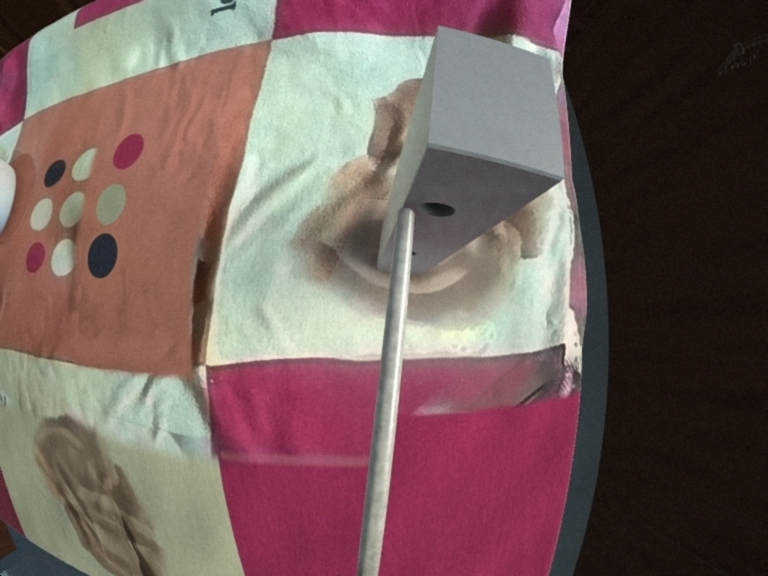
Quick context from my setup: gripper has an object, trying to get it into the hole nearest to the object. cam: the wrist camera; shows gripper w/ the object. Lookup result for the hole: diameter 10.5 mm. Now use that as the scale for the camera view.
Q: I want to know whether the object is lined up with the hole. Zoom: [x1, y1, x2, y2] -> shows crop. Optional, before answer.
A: [350, 150, 500, 300]
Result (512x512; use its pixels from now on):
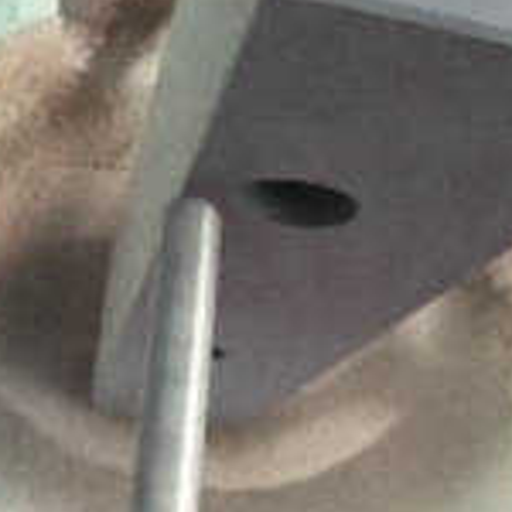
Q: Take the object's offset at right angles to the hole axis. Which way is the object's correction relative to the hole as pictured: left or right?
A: Right
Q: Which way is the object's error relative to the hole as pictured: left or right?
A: Left
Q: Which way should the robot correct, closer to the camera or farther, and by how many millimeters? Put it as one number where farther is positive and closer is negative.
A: +2.9 mm
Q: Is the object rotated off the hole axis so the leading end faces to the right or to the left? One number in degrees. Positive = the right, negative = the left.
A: -1.6
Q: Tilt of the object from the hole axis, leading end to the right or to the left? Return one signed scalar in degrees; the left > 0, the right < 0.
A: +1.6
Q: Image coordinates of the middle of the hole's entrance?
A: (294, 204)
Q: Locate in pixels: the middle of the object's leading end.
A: (191, 205)
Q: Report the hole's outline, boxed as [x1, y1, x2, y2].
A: [229, 179, 360, 227]
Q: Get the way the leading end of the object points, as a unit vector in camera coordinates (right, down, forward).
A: [0.10, -0.99, 0.09]
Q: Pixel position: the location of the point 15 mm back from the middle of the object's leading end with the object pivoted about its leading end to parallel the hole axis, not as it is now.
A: (168, 394)
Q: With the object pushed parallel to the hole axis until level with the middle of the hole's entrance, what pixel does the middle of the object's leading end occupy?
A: (194, 180)
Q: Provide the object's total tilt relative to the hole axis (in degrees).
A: 1.8
